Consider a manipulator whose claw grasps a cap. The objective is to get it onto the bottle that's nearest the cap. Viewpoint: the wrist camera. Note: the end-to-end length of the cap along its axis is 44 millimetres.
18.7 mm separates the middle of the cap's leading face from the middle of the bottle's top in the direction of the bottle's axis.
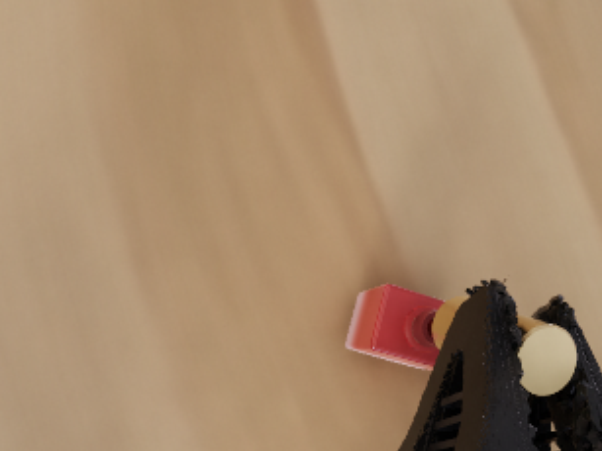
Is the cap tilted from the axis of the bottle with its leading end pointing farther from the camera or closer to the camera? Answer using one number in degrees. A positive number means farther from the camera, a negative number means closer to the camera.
2
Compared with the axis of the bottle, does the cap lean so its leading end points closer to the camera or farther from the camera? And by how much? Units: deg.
farther, 2°
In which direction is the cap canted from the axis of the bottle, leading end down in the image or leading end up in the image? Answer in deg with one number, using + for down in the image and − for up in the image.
-11
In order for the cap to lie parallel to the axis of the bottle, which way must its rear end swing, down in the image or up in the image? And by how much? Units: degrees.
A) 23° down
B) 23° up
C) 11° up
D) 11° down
C
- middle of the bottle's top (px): (437, 328)
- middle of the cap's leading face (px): (462, 327)
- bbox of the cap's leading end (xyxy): [432, 295, 491, 359]
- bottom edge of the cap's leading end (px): (462, 359)
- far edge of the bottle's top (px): (453, 327)
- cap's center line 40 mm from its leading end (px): (538, 358)
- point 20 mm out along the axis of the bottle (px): (465, 326)
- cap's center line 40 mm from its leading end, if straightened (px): (541, 321)
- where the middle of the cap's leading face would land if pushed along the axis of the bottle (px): (436, 329)
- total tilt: 11°
